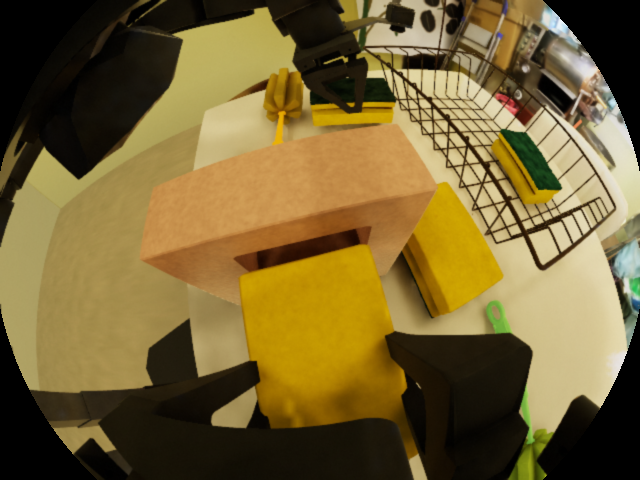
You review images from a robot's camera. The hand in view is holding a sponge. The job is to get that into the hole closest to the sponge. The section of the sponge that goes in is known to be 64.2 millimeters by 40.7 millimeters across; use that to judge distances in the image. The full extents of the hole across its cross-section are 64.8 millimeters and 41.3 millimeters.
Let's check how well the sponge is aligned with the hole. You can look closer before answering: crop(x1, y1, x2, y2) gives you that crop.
crop(150, 150, 480, 480)
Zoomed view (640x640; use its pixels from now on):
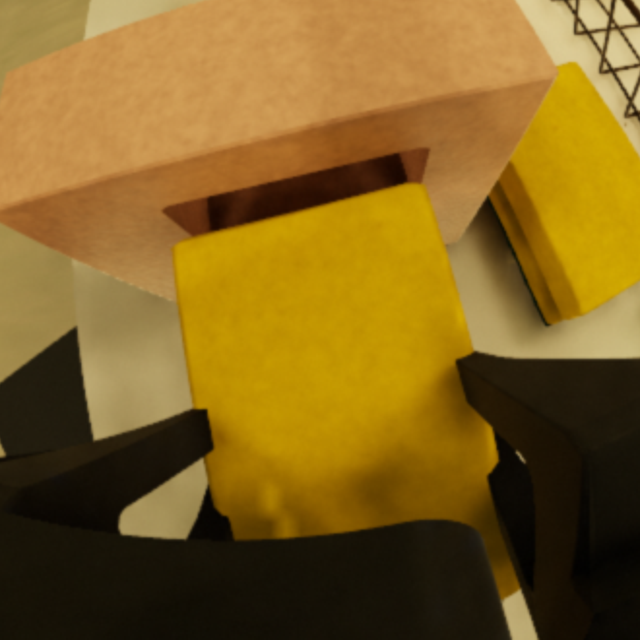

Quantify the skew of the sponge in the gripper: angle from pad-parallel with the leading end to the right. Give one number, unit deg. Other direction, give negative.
0

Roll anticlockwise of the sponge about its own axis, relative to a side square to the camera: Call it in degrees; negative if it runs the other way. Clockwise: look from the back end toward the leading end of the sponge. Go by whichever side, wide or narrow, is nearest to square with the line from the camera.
+9

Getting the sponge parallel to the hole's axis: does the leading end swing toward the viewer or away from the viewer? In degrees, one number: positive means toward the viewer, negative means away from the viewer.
-1

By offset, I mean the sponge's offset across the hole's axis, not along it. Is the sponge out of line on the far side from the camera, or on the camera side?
On the far side from the camera, 6 mm.

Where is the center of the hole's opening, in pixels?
(304, 209)

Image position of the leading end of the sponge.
(307, 231)

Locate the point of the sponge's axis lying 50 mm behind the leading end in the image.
(346, 413)

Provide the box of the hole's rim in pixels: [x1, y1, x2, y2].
[157, 144, 431, 253]

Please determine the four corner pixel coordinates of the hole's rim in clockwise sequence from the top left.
(157, 208), (431, 144), (414, 208), (214, 253)

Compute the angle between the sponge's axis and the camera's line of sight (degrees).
73°

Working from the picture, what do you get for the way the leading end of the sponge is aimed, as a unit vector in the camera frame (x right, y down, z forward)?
[-0.21, -0.89, 0.41]

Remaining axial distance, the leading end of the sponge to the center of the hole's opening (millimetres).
4 mm

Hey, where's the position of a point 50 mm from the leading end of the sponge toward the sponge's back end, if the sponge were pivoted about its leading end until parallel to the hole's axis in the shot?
(347, 413)

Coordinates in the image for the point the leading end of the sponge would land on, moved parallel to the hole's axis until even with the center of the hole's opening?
(304, 217)

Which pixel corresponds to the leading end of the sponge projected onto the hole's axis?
(307, 223)
